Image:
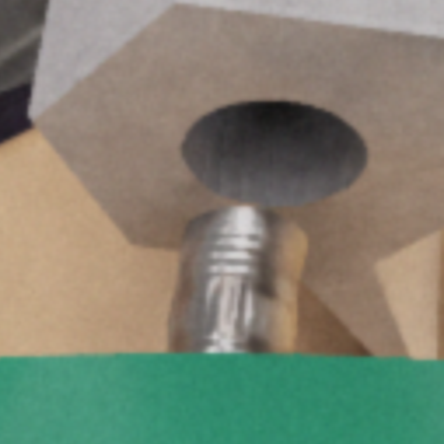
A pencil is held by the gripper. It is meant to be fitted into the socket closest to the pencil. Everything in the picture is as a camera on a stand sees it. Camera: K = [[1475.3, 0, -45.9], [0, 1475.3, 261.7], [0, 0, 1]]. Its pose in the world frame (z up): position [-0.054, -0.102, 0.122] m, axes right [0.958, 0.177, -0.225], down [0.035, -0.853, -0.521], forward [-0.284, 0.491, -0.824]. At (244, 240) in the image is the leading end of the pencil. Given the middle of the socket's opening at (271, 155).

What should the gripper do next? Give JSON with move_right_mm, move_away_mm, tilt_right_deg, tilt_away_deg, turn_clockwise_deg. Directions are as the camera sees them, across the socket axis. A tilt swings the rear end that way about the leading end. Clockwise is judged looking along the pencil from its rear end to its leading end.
{"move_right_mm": 1.3, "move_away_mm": 1.3, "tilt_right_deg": 1, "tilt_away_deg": 0, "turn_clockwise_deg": 0}
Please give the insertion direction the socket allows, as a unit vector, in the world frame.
[0.00, 1.00, 0.00]
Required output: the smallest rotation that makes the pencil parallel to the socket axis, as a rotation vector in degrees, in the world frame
[1, 0, 1]
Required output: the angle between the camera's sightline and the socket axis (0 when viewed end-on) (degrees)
55°
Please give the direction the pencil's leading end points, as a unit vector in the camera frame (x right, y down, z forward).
[0.19, -0.85, 0.49]
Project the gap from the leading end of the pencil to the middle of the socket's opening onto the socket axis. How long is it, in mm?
7.7 mm
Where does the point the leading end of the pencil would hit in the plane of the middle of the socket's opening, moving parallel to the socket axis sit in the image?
(253, 143)
